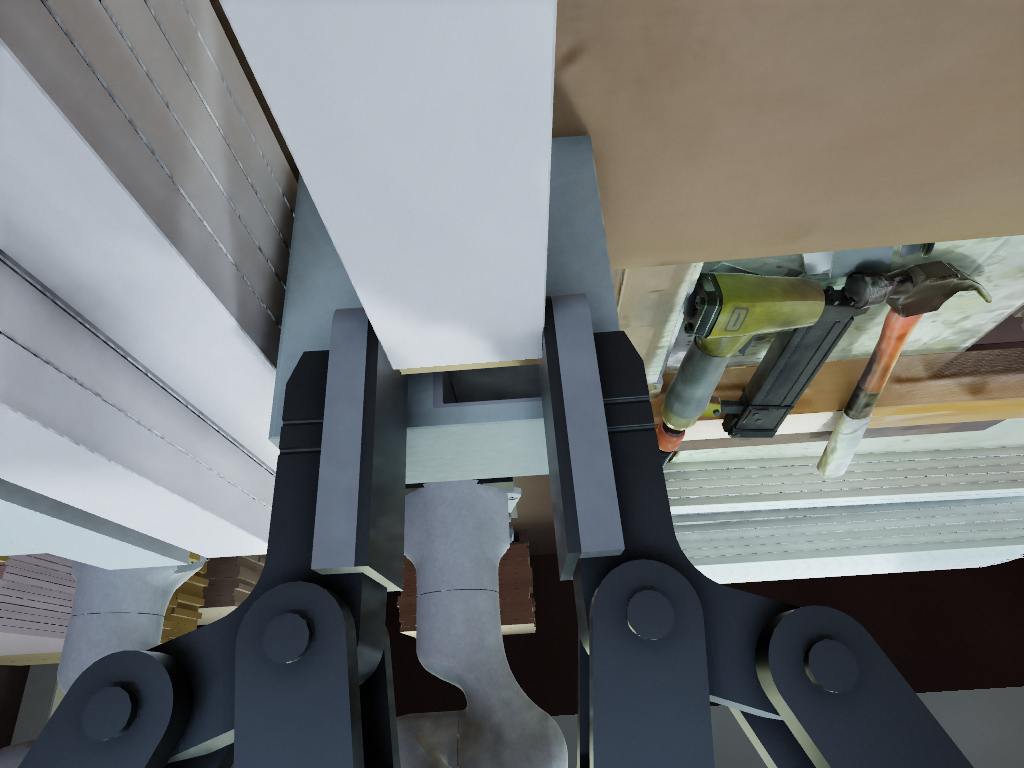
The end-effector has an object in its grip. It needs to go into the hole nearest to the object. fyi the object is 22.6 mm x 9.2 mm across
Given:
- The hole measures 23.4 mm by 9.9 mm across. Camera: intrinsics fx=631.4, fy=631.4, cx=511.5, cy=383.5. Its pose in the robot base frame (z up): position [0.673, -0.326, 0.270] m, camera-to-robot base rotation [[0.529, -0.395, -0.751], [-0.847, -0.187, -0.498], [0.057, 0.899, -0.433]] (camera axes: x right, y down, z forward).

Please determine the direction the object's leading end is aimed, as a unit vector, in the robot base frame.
[-0.83, -0.55, -0.03]
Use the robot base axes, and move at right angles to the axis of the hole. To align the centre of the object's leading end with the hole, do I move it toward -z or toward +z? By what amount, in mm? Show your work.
Move to the right ≈ 6.1 mm, along [0.56, -0.82, -0.09]
Move further from the camera ≈ 0.2 mm, along [-0.05, 0.07, -1.00]
z: 6.1 × -0.09 + 0.2 × -1.0 = -0.7 mm
Final answer: 0.7 mm -z
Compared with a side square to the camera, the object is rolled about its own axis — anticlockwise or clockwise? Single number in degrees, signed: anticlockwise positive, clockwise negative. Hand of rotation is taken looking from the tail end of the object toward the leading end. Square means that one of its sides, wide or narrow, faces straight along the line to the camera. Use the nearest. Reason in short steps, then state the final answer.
Across its leading end, its midline runs from [400, 361] to [539, 351]
Square to the camera, that would run from [401, 370] to [538, 343]
So it's rolled about 7° clockwise
Final answer: -7
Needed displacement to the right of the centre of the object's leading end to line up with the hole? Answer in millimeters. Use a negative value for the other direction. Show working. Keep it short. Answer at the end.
Leading end at [470, 356], hole at [509, 373]
Gap along the axis ≈ 8.4 mm
Pushed straight in, it lands at [475, 379]
Its miss has a component of 34.9 px to the left
Scale that way ≈ 5.75 px/mm
Offset = 34.9 / 5.75 = 6.1 mm
Final answer: 6.1
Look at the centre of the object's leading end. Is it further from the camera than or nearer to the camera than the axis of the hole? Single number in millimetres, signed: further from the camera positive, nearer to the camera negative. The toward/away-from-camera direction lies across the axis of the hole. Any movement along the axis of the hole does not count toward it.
-0.2
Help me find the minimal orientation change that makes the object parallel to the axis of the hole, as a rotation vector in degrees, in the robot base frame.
[-1, 1, 1]
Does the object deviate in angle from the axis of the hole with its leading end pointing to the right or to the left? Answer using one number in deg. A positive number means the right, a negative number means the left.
0
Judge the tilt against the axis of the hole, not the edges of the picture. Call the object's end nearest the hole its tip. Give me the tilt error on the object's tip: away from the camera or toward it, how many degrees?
Away from the camera, 2°
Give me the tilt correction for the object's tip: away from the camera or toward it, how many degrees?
Toward the camera, 2°
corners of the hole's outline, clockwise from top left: [442, 352], [573, 343], [579, 394], [442, 403]
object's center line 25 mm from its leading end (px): [452, 267]
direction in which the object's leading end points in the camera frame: [0.03, 0.40, 0.91]
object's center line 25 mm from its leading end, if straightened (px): [450, 263]
